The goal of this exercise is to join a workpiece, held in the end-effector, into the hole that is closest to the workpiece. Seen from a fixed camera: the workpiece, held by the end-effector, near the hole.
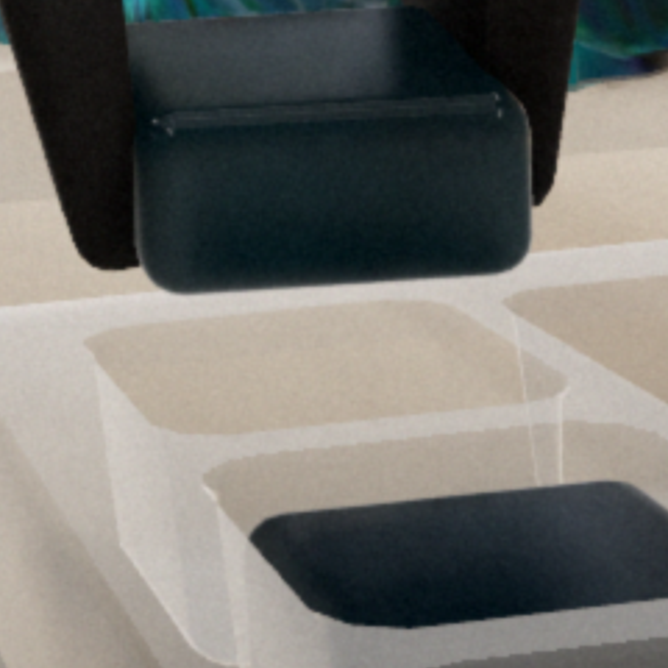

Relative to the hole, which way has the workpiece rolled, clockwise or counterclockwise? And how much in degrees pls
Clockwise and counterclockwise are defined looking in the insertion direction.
Clockwise, 6 degrees

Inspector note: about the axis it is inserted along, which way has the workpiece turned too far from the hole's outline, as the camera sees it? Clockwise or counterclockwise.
clockwise

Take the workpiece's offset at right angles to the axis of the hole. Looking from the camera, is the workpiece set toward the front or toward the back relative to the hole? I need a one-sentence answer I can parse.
It is set toward the front.

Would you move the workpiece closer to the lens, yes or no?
No

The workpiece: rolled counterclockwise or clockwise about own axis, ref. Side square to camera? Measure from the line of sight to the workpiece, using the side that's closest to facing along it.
Counterclockwise

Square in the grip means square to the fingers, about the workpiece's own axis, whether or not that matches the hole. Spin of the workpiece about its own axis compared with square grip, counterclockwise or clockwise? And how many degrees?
Counterclockwise, 2 degrees

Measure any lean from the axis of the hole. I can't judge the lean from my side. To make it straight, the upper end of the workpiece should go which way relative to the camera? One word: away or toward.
away

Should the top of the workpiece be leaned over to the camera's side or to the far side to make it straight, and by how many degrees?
To the far side, 8 degrees.
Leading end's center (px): [304, 228]
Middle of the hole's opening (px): [312, 361]
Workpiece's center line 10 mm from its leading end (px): [298, 53]
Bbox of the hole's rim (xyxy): [77, 296, 587, 439]
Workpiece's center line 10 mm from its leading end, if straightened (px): [290, 48]
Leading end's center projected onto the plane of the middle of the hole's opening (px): [315, 372]
